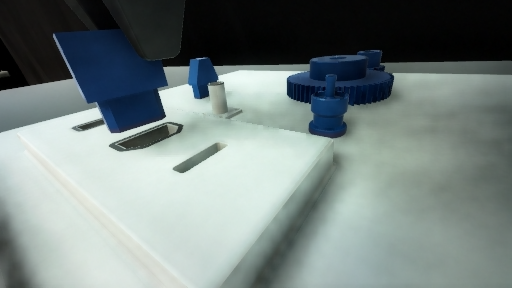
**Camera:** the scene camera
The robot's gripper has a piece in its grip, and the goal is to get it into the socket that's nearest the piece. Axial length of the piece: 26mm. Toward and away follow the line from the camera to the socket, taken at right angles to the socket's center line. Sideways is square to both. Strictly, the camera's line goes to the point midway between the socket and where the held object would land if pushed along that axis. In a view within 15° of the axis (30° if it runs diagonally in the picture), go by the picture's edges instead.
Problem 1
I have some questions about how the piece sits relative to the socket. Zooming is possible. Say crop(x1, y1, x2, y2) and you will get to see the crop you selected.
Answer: crop(70, 20, 250, 200)
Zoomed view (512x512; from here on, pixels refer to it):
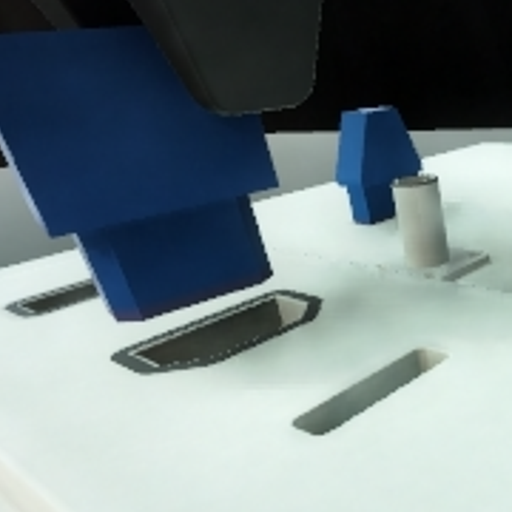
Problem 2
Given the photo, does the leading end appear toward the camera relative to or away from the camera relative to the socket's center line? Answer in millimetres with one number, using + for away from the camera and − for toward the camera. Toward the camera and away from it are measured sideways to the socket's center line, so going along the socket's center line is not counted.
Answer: -1
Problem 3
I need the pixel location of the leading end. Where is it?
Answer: [196, 293]
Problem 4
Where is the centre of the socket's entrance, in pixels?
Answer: [232, 328]
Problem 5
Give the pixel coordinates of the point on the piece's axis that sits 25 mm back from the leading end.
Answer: [102, 47]
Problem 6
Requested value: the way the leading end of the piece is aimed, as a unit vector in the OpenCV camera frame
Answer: [0.10, 0.88, 0.46]
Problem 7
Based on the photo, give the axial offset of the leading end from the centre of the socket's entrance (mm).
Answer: 5 mm
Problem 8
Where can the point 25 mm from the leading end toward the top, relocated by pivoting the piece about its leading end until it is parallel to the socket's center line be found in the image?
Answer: [108, 47]
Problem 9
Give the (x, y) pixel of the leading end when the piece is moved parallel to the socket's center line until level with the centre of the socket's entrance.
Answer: [211, 336]
